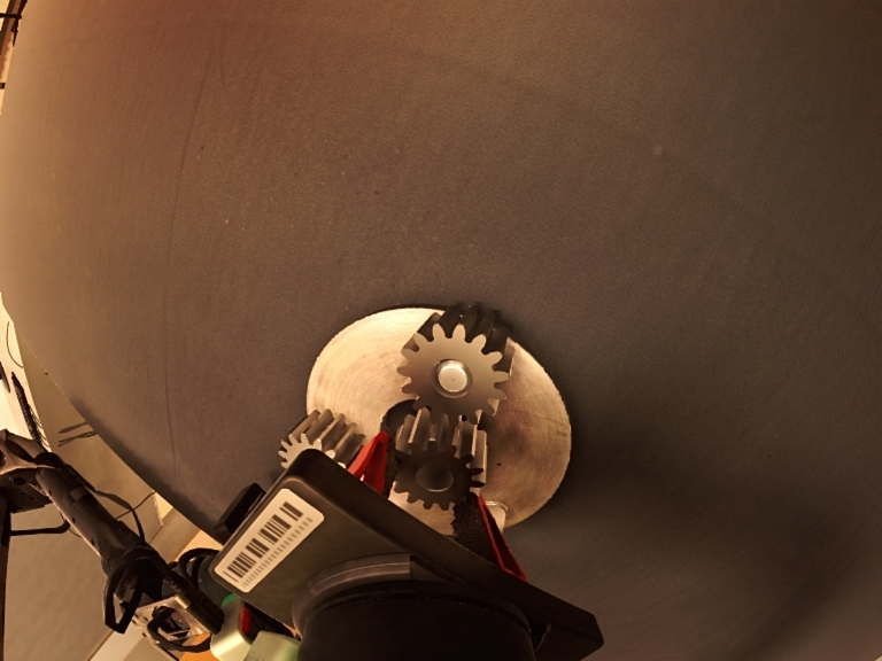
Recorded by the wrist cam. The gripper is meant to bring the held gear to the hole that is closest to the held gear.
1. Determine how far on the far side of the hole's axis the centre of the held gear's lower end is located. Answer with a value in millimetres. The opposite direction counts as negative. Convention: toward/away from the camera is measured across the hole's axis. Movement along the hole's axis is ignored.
-8.9
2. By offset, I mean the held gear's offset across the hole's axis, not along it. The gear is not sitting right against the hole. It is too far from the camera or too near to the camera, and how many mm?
Too near to the camera, by 8.9 mm.
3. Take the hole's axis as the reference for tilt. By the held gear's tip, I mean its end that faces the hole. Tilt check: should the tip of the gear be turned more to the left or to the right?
right
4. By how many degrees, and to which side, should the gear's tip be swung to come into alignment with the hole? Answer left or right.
7 degrees, right
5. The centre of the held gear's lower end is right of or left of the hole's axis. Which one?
right
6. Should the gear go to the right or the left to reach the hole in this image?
The left
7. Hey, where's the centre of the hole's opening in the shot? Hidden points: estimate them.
(428, 443)
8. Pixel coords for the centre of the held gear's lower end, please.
(442, 441)
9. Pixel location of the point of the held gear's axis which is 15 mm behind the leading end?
(437, 462)
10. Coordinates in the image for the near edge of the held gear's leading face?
(458, 407)
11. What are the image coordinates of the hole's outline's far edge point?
(413, 476)
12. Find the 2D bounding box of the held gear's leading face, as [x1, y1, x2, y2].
[398, 403, 487, 473]
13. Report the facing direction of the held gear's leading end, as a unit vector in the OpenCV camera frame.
[0.13, -0.38, 0.92]
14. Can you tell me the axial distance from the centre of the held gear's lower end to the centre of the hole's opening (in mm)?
4.9
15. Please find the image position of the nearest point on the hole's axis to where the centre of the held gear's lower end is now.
(425, 449)
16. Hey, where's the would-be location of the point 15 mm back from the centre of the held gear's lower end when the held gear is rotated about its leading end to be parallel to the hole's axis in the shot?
(433, 460)
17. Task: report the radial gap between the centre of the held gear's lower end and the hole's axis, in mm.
10.5
